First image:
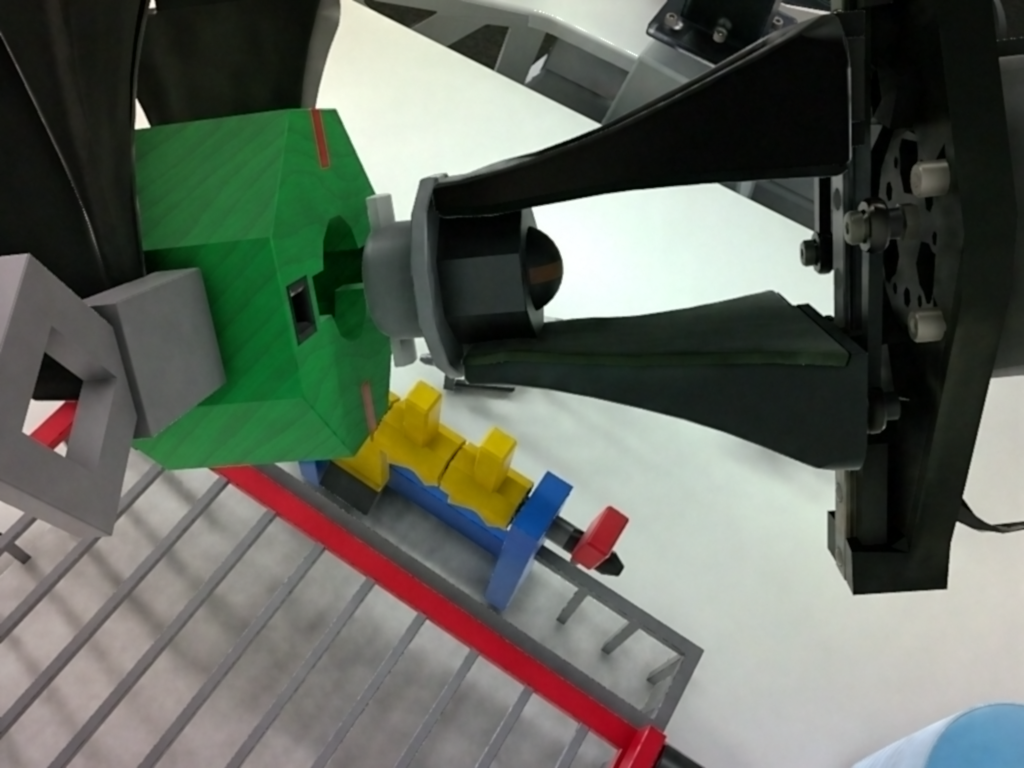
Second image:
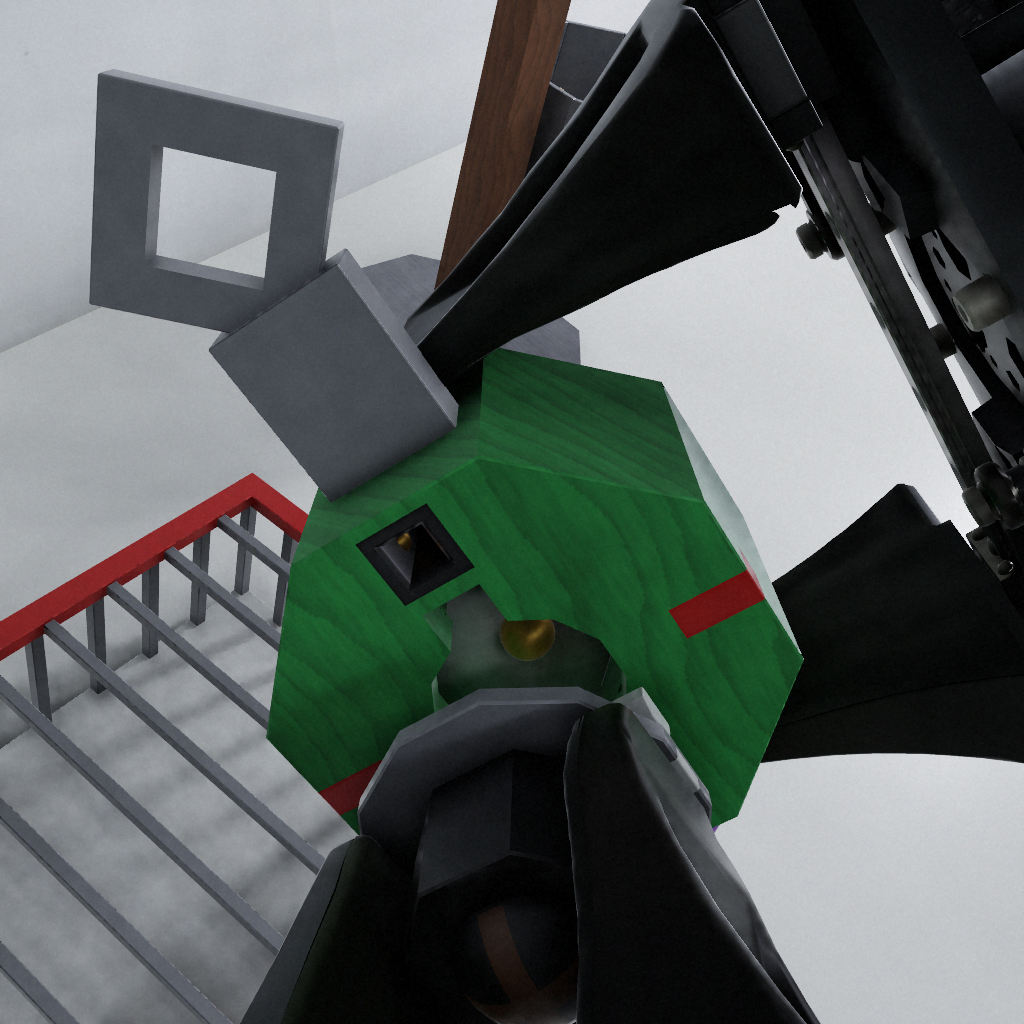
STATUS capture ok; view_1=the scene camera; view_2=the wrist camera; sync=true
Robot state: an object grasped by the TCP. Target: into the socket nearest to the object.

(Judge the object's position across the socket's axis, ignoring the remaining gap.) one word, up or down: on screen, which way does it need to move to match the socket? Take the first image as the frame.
up

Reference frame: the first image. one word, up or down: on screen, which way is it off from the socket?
down

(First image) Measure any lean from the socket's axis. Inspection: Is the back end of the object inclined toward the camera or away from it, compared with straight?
The back end is inclined 4° toward the camera.

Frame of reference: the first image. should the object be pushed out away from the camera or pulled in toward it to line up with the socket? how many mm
pulled in toward the camera, 5 mm

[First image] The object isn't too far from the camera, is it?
Yes, it is.

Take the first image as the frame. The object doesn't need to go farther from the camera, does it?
No, it doesn't.
